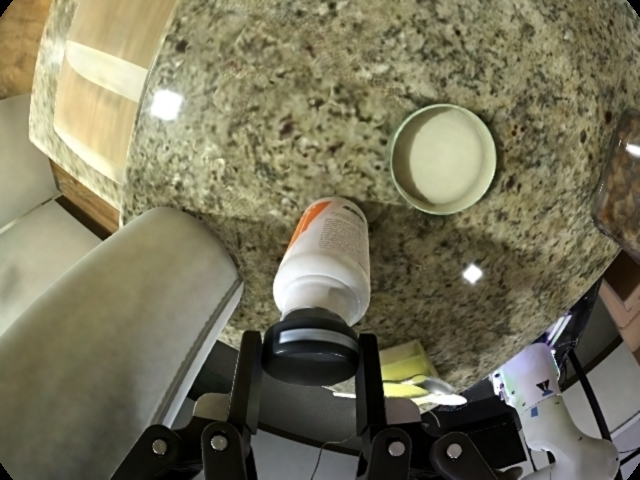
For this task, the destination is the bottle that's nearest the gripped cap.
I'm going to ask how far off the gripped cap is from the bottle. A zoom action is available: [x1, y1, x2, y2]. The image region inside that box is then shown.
[230, 260, 370, 400]
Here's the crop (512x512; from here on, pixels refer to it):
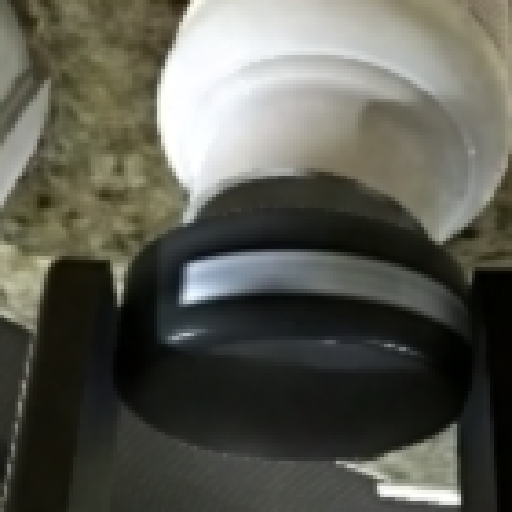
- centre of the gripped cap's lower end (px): [296, 299]
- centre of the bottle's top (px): [306, 261]
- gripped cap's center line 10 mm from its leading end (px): [295, 375]
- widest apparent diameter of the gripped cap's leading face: 344 px
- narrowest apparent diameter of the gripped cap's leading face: 165 px
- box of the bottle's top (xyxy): [180, 168, 436, 337]
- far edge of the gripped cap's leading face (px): [279, 368]
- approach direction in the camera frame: [0.13, -0.49, 0.86]
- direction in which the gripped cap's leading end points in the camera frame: [0.00, -0.64, 0.77]
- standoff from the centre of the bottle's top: 6.4 mm
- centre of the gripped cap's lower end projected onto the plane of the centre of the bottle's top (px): [304, 259]
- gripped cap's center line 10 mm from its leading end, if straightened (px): [282, 367]
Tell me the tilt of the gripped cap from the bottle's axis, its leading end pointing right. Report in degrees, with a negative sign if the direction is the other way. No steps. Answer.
-9
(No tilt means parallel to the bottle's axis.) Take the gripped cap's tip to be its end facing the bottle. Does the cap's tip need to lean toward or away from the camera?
It needs to lean away from the camera.
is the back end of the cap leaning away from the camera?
yes
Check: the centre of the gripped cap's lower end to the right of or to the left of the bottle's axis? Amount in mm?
left, 0.3 mm
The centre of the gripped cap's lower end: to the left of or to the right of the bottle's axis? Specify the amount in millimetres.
left, 0.3 mm
